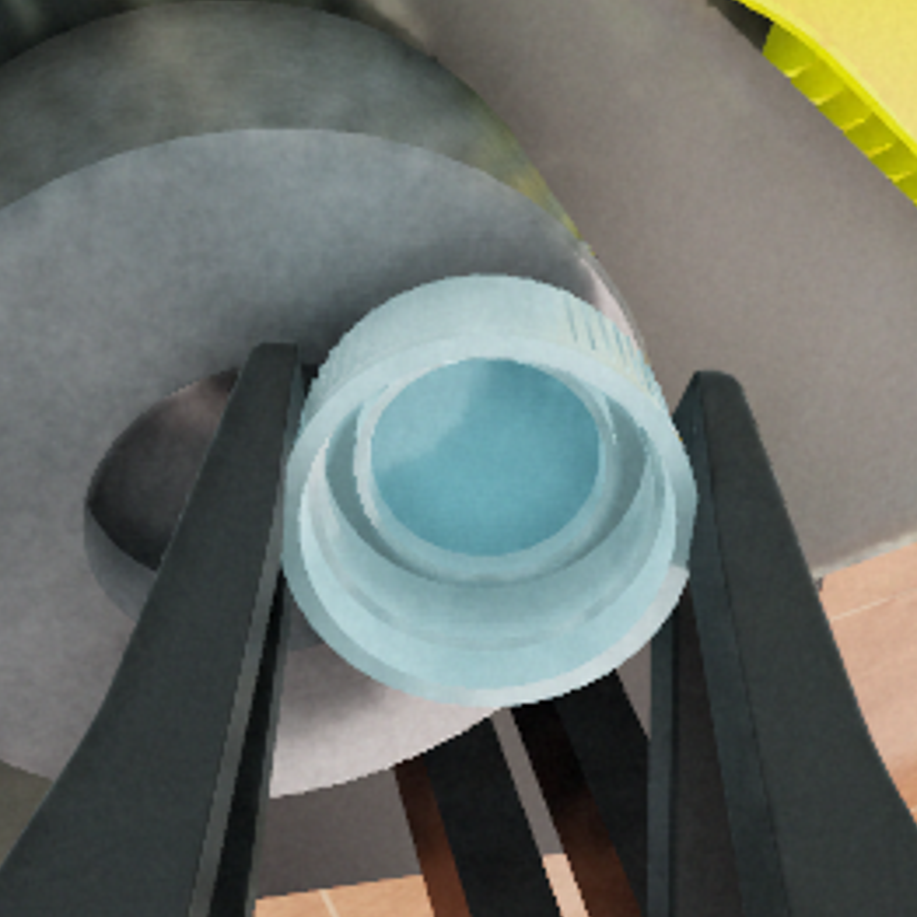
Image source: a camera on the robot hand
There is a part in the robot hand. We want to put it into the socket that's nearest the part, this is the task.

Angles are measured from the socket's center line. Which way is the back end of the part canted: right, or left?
It's canted left.
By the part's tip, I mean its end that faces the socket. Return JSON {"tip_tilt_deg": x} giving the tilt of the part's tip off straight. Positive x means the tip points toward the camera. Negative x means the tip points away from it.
{"tip_tilt_deg": -13.2}
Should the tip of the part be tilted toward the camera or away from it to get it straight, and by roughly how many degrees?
Toward the camera, 13.2°
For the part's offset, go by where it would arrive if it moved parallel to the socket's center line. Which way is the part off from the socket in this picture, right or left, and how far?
Right, 19 mm
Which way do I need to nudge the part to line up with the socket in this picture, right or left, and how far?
Left, 19 mm
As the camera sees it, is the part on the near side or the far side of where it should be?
the near side
